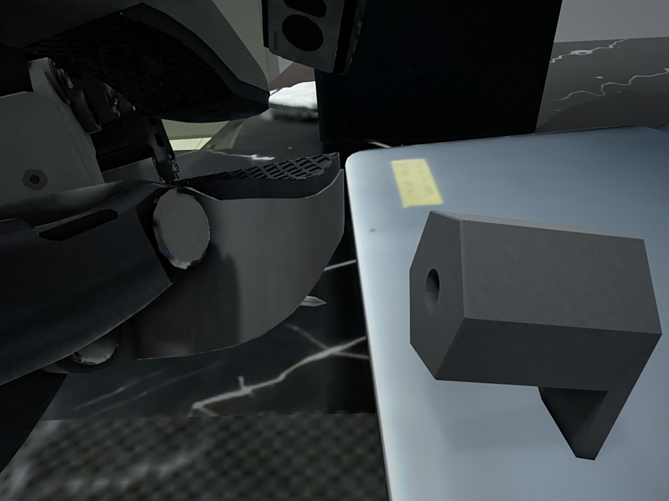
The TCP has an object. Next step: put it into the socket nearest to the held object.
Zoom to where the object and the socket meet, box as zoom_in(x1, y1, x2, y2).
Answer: zoom_in(300, 240, 470, 410)
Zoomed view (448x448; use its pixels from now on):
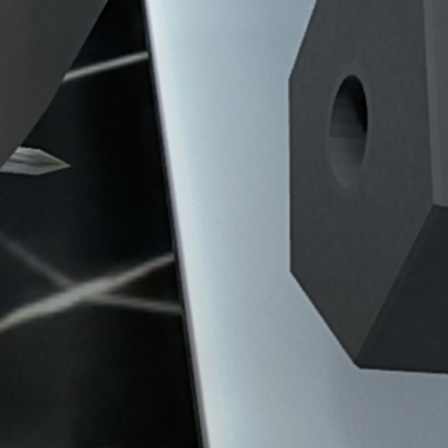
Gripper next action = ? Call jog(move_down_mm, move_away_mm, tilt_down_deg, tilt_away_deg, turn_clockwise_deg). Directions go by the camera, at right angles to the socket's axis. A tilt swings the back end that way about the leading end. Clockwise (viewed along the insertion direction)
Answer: jog(-5.8, -3.5, 2, 0, 0)
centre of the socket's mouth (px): (347, 130)
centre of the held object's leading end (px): (70, 165)
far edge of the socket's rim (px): (329, 129)
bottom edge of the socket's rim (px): (343, 186)
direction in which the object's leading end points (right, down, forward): [0.99, 0.12, 0.12]
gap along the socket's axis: 27 mm
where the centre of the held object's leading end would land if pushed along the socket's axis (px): (332, 187)
